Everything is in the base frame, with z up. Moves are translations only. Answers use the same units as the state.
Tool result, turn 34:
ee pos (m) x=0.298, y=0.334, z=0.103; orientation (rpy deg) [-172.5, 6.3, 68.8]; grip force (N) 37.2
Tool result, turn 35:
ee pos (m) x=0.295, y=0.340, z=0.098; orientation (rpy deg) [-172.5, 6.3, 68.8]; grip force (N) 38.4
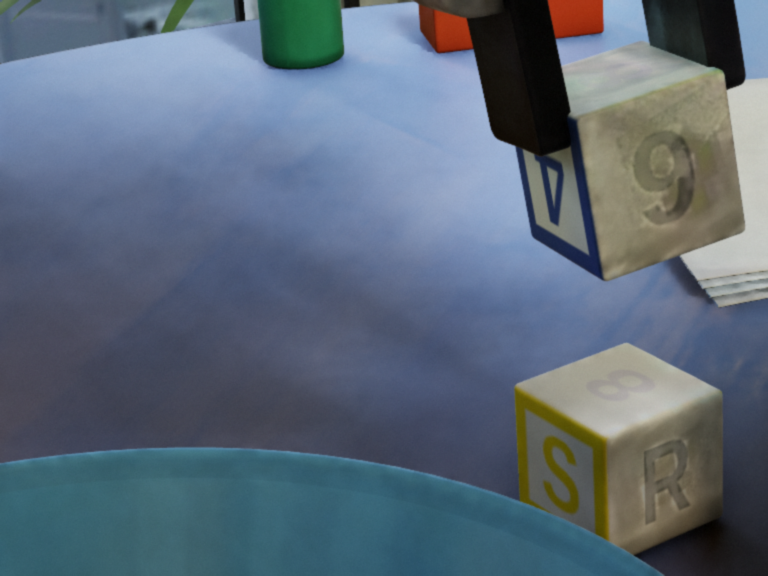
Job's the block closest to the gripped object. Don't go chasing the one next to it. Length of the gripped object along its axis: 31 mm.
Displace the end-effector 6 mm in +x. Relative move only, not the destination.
x=0.006, y=0.000, z=0.000
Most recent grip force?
38.4 N
